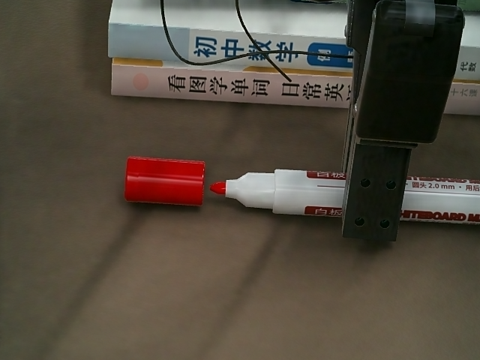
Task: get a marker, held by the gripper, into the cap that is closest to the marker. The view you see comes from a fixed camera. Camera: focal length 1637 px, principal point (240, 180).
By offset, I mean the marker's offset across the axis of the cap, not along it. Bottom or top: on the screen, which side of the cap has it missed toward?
bottom
